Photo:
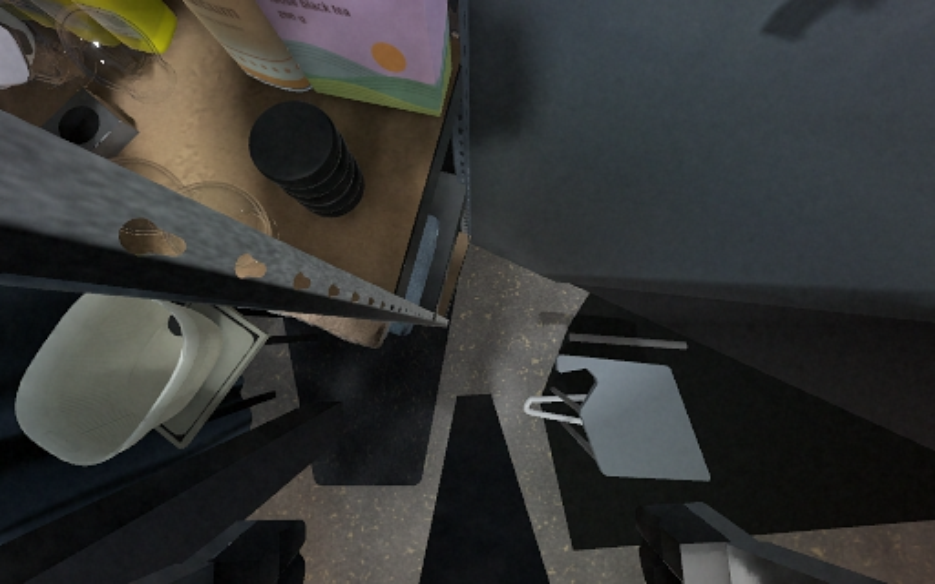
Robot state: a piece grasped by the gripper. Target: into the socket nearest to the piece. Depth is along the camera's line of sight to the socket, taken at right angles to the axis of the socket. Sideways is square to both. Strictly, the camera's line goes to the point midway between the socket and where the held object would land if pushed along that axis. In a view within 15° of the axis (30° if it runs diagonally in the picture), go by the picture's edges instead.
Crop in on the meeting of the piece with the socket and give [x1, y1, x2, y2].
[0, 0, 200, 200]
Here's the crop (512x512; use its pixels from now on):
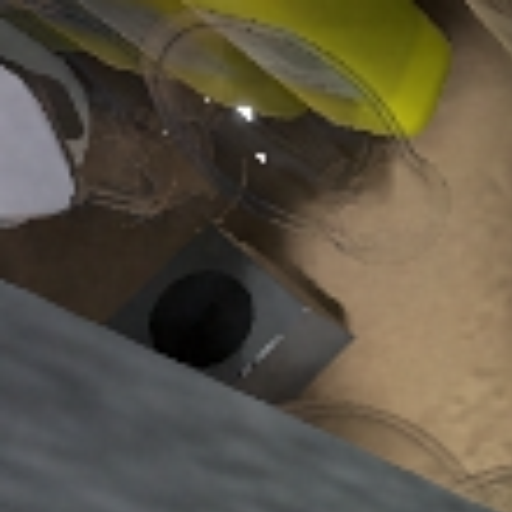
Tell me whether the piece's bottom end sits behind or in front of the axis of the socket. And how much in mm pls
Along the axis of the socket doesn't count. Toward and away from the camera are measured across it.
Unclear from this view: somewhere between 13.0 mm in front and 3.0 mm in front. I'd look again from closer, or from another side.
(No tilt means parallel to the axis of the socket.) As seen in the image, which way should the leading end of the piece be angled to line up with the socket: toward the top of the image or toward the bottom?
top
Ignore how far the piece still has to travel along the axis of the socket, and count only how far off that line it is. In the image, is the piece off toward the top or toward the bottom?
Top
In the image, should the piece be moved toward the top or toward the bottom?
Bottom
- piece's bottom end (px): (117, 179)
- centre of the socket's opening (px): (201, 319)
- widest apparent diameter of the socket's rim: 109 px
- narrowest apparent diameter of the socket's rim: 93 px
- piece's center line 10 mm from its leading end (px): (85, 158)
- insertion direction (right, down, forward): [0.01, 0.11, 0.99]
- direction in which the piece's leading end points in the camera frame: [-0.08, 0.12, 0.99]
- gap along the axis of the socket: 52.2 mm
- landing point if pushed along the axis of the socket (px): (265, 269)
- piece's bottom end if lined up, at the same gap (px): (42, 236)
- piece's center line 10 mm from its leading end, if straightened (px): (83, 158)
